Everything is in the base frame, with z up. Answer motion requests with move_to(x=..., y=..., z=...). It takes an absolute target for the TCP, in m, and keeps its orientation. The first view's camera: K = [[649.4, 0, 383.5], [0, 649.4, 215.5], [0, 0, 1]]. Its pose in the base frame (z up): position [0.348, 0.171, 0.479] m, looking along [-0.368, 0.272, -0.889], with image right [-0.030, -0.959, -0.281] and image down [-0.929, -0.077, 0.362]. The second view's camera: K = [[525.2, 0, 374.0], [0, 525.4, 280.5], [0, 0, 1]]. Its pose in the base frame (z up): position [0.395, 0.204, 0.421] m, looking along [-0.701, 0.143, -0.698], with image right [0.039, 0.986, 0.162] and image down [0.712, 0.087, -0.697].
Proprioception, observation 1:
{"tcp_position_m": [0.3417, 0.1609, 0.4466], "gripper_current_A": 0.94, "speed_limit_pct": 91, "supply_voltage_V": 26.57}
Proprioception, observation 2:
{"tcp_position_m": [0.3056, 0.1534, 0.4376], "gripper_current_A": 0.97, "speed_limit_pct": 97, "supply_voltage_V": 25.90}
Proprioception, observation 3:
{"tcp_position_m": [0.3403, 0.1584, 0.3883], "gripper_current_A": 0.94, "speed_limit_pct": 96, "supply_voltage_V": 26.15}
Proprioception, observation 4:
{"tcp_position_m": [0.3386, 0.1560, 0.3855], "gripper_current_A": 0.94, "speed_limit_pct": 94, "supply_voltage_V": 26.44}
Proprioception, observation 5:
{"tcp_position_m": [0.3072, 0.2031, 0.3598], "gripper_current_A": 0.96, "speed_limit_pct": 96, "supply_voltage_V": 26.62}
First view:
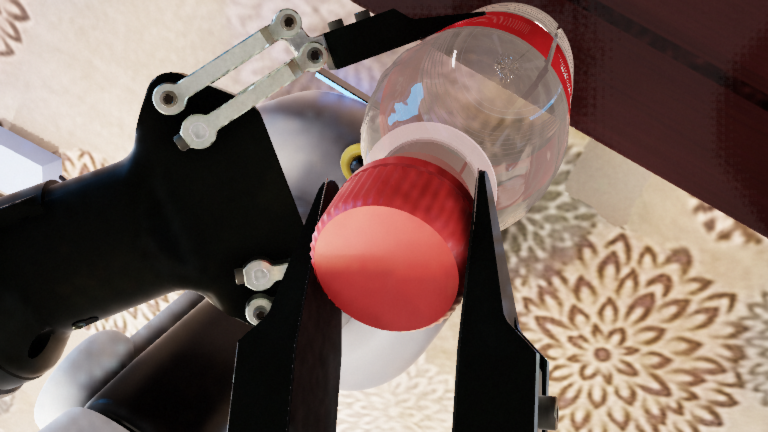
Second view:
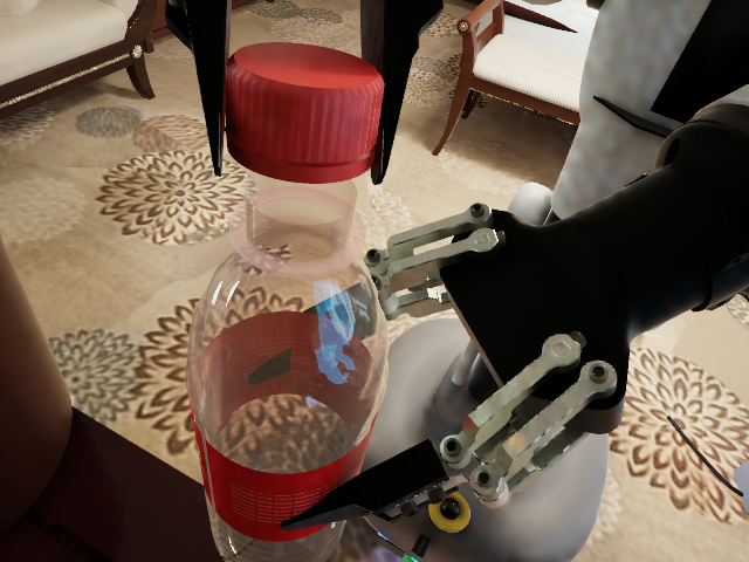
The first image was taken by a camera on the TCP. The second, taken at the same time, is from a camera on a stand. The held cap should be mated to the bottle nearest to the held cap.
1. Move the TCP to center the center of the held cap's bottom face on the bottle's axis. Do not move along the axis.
move_to(x=0.3071, y=0.2039, z=0.3598)

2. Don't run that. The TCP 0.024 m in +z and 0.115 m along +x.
move_to(x=0.4222, y=0.2031, z=0.3838)

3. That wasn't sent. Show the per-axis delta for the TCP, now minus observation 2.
[0.0016, 0.0497, -0.0778]
